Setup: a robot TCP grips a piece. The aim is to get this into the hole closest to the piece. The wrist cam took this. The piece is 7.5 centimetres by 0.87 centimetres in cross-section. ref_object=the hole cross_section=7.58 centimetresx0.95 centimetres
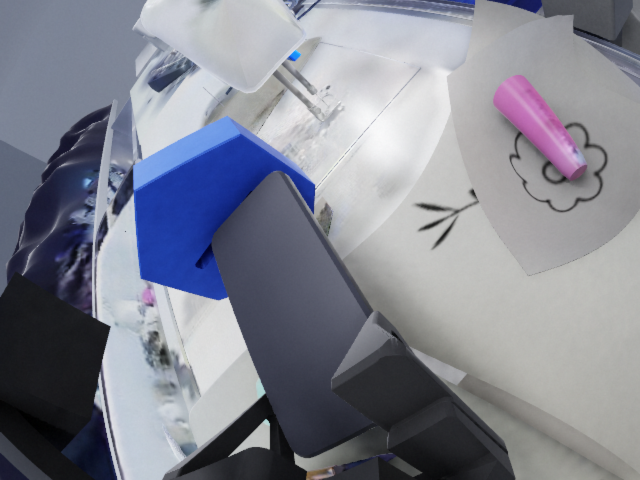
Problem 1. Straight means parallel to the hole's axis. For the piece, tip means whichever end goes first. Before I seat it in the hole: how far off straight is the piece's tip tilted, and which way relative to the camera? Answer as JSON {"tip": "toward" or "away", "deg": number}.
{"tip": "toward", "deg": 7}
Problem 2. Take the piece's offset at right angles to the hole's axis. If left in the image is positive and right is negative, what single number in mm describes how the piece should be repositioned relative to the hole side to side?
+19.8 mm
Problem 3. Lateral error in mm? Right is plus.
19.8 mm
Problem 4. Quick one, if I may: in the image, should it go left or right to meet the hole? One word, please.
left
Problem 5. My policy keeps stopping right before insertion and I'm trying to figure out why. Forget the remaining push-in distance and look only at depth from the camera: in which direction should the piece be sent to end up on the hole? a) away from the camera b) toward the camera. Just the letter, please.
a
